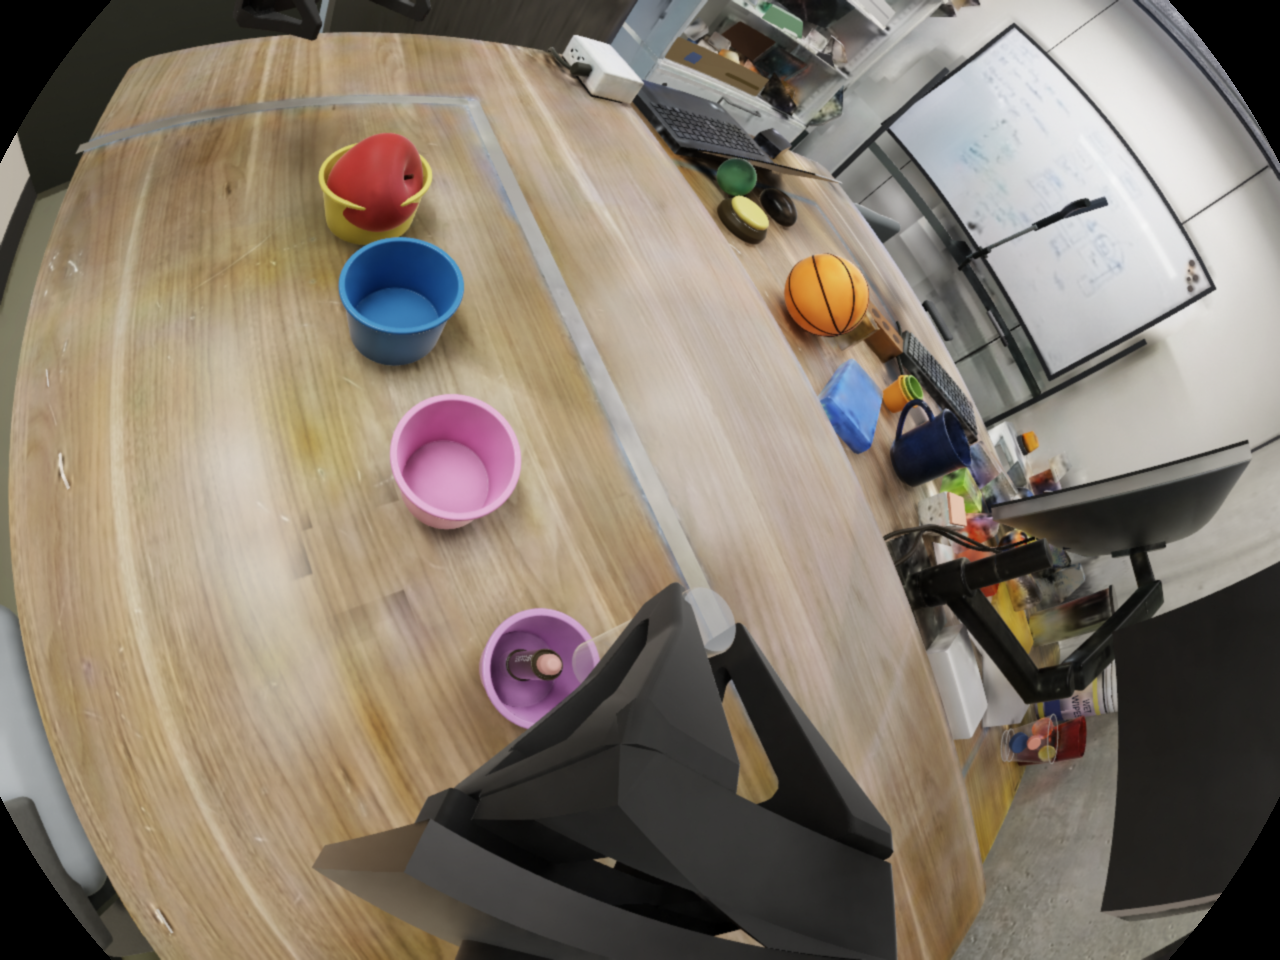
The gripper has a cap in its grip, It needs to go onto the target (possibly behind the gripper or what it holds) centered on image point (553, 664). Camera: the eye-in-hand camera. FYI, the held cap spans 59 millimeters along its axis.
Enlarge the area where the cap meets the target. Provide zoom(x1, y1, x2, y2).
zoom(490, 610, 640, 760)
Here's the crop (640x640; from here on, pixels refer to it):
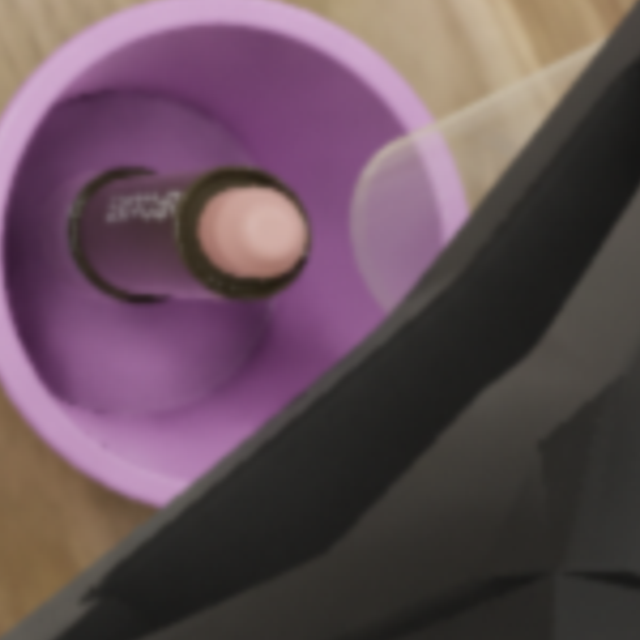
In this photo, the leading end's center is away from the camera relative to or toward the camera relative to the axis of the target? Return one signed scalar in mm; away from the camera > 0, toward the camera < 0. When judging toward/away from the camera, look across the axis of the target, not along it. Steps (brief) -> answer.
Leading end at (458, 241), target at (272, 231)
Gap along the axis ≈ 53.5 mm
Pushed straight on, it lands at (247, 244)
Its miss has a component of 26.2 px toward the camera
Scale that way ≈ 8.93 px/mm
Offset = 26.2 / 8.93 = 2.9 mm
So: -2.9
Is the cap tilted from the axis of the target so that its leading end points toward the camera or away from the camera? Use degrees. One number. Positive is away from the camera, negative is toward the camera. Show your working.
Leading end at (458, 241)
10 mm back along its center line: (522, 217)
If it were straight, that would be at (511, 240)
The difference has a component of 14.0 px away from the camera
At about 11.47 px/mm, that's 14.0 / 11.47 = 1.2 mm
Its tail end leans asin(1.2 / 10) = 7° that way, so its leading end points toward the camera
So: -7
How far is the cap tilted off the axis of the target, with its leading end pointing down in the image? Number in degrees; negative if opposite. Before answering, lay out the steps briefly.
Leading end at (458, 241)
10 mm back along its center line: (522, 217)
If it were straight, that would be at (511, 240)
The difference has a component of 22.6 px up in the image
At about 12.49 px/mm, that's 22.6 / 12.49 = 1.8 mm
Its tail end leans asin(1.8 / 10) = 10° that way, so its leading end points down in the image
So: 10
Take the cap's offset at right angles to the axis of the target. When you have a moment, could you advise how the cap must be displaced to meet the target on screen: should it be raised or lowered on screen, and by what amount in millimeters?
Raised, 1.3 mm
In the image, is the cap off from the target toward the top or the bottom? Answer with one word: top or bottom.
bottom
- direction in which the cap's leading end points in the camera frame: [-0.57, 0.48, 0.66]
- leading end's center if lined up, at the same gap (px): (489, 225)
